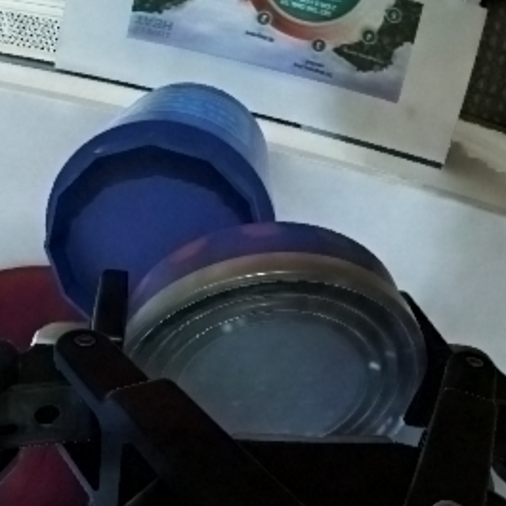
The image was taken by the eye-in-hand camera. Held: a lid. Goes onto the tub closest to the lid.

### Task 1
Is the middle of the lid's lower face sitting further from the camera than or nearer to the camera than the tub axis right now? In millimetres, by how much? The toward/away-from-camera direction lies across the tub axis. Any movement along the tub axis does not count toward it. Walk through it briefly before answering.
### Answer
Leading end at [263, 344], tub at [151, 251]
Gap along the axis ≈ 28.4 mm
Pushed straight on, it lands at [262, 293]
Its miss has a component of 24.8 px further from the camera
Scale that way ≈ 3.09 px/mm
Offset = 24.8 / 3.09 = 8.0 mm
=> Further, 8.0 mm
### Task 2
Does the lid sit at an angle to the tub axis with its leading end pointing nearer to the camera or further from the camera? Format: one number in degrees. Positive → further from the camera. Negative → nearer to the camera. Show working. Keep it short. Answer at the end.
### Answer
Leading end at [263, 344]
10 mm back along its center line: [267, 372]
If it were straight, that would be at [263, 366]
The difference has a component of 6.3 px further from the camera
At about 3.47 px/mm, that's 6.3 / 3.47 = 1.8 mm
Its rear end leans asin(1.8 / 10) = 10° that way, so its leading end points nearer to the camera
=> -10
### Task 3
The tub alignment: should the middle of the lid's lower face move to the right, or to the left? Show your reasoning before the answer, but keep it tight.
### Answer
Leading end at [263, 344], tub at [151, 251]
Gap along the axis ≈ 28.4 mm
Pushed straight on, it lands at [262, 293]
Its miss has a component of 116.9 px to the right
Scale that way ≈ 3.41 px/mm
Offset = 116.9 / 3.41 = 34.3 mm
=> Left
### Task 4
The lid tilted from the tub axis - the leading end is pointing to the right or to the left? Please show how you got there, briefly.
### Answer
Leading end at [263, 344]
10 mm back along its center line: [267, 372]
If it were straight, that would be at [263, 366]
The difference has a component of 5.4 px to the right
At about 4.09 px/mm, that's 5.4 / 4.09 = 1.3 mm
Its rear end leans asin(1.3 / 10) = 7° that way, so its leading end points to the left
=> Left
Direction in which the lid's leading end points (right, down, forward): [0.05, -0.53, 0.85]
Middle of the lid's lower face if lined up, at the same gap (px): [133, 295]
